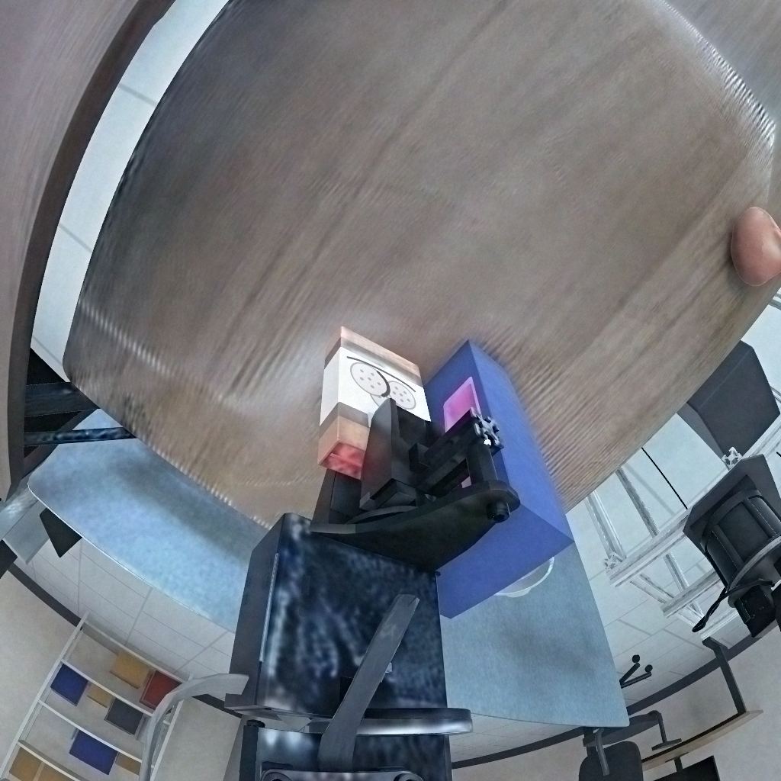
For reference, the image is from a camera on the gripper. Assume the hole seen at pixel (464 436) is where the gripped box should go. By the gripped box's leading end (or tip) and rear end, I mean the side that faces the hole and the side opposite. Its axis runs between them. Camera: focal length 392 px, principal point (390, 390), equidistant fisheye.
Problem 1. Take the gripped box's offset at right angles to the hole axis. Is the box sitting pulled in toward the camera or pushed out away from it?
Pushed out away from the camera, 15.0 mm.
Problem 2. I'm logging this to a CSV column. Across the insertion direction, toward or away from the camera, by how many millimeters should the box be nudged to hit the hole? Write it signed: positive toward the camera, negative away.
15.0
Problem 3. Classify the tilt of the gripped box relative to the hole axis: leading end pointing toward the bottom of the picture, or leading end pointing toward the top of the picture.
Up
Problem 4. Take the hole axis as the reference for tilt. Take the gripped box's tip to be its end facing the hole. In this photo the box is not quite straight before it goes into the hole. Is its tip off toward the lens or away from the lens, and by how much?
Away from the lens, 12.4°
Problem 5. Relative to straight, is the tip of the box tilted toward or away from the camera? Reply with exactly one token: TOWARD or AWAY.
AWAY
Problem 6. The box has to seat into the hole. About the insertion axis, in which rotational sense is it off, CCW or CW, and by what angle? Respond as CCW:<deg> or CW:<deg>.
CW:5.4
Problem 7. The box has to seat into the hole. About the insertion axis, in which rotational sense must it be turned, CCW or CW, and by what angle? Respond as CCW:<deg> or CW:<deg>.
CCW:5.4
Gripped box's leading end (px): (419, 424)
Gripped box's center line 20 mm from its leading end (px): (383, 408)
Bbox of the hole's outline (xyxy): [445, 382, 493, 513]
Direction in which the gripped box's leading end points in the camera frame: [0.82, 0.39, 0.42]
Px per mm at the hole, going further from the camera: 1.0
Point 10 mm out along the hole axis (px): (447, 424)
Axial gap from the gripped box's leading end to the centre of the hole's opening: 15.2 mm
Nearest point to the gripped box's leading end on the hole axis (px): (438, 417)
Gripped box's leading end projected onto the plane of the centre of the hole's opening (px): (443, 442)
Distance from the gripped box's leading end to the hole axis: 16.8 mm
